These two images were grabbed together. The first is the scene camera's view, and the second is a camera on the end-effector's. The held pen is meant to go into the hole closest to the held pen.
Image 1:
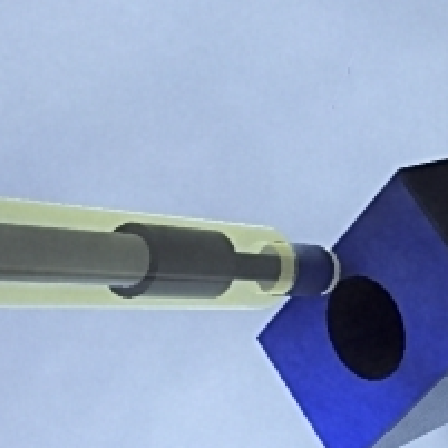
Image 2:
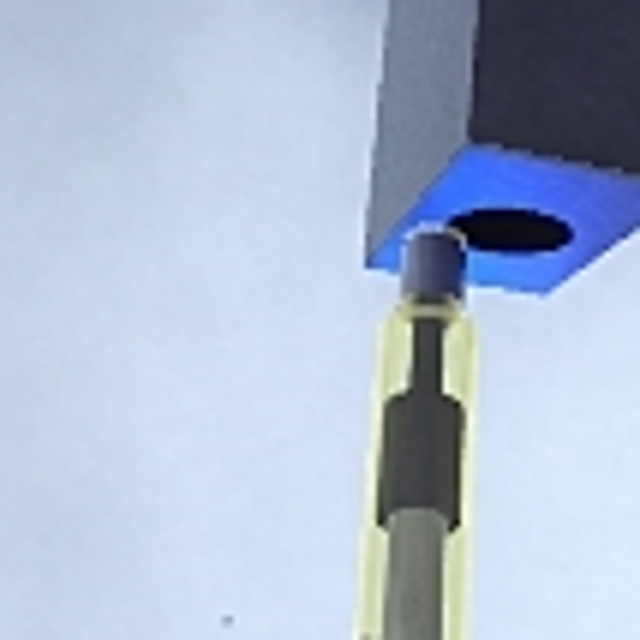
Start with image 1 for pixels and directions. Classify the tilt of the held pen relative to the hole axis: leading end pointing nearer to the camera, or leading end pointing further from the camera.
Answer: Further
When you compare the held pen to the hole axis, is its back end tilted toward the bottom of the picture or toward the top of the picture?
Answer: Up
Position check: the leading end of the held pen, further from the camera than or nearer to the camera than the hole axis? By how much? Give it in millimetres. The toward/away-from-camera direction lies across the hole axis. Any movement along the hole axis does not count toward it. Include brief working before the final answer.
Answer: Image 1: leading end at [319, 271], hole at [364, 328]
Image 2: leading end at [435, 241], hole at [508, 232]
Let g be the gap along the axis, d the offset away from image 1's camera, and s the offset downward in image 1
s ≈ -8.5 mm
In image 1 it looks 2.9 mm out along the axis: 0.74 g + 0.67 d + 0.03 s = 2.9
In image 2 it looks -7.2 mm across the axis (right is positive): -0.66 d + 0.75 s = -7.2
Solving: g = 3.1 mm, d = 1.3 mm
Answer: Further, 1.3 mm
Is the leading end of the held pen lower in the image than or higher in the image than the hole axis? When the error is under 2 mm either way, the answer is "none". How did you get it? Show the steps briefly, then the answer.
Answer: Leading end at [319, 271], hole at [364, 328]
Gap along the axis ≈ 3.1 mm
Pushed straight in, it lands at [338, 265]
Its miss has a component of 67.7 px toward the top of the picture
Scale that way ≈ 7.92 px/mm
Offset = 67.7 / 7.92 = 8.5 mm
Answer: Higher
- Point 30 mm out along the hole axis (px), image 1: [159, 401]
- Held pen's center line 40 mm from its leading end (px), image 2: [412, 616]
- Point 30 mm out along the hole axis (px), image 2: [493, 519]
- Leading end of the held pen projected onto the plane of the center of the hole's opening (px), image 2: [437, 212]
